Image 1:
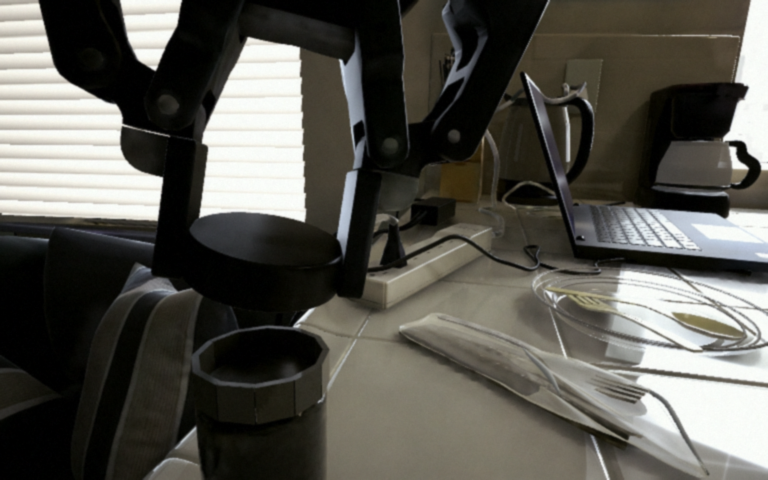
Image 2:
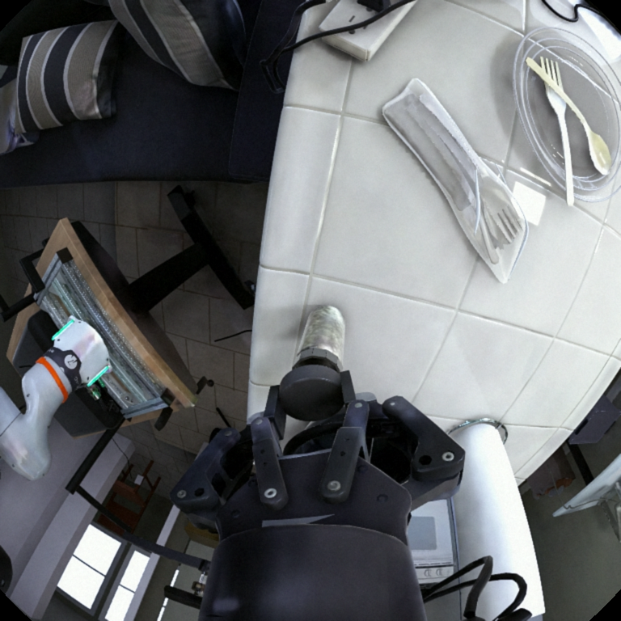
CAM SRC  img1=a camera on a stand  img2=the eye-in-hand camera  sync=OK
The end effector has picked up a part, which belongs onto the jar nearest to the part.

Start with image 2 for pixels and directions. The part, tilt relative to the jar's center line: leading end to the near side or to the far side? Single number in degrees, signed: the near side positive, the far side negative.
2
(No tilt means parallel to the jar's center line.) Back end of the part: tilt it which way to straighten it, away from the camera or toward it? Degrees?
Toward the camera, 2°
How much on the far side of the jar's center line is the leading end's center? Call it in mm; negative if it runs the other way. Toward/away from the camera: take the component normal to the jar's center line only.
-7
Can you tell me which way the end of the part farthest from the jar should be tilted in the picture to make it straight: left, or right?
Left
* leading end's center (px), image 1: (263, 276)
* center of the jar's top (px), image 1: (261, 351)
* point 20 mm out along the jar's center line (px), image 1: (259, 287)
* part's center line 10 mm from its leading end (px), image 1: (268, 245)
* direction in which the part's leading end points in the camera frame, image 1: [-0.22, 0.93, 0.30]
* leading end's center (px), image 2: (311, 388)
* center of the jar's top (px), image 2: (316, 376)
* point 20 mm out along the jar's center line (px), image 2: (313, 394)
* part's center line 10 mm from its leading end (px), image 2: (312, 398)
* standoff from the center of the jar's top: 21 mm
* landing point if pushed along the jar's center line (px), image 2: (315, 369)
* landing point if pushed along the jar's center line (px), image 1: (265, 341)
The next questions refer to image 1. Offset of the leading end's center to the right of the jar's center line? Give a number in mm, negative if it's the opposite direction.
1
